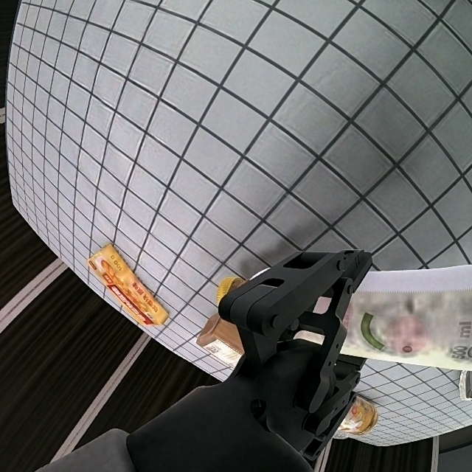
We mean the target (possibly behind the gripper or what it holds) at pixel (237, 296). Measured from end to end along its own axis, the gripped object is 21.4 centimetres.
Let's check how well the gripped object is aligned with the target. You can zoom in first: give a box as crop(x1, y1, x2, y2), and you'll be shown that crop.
crop(210, 210, 400, 400)
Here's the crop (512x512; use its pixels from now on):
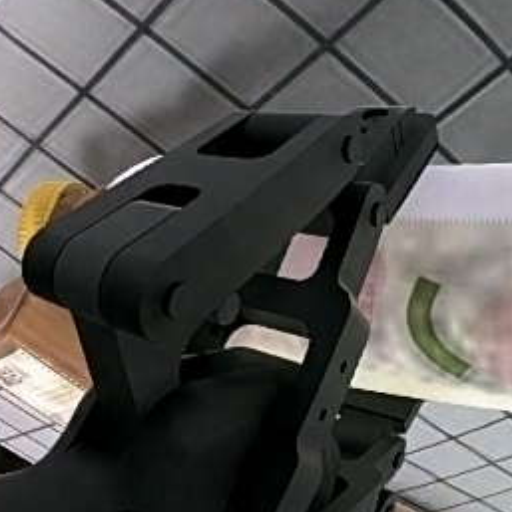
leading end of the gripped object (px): (77, 238)
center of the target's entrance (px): (74, 233)
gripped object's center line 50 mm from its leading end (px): (195, 256)
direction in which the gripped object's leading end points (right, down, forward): [-0.71, 0.06, 0.70]
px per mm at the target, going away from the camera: 1.2
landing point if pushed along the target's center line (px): (60, 237)

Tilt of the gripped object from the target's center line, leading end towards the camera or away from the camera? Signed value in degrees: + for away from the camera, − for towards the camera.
+17

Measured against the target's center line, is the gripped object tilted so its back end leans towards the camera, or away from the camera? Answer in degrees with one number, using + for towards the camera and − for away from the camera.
+17

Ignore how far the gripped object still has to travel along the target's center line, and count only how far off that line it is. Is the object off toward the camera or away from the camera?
toward the camera

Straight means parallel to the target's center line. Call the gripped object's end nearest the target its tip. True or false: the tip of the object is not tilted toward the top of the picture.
False

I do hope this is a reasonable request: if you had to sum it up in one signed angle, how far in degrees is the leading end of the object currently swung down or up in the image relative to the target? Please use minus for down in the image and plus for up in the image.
+4°
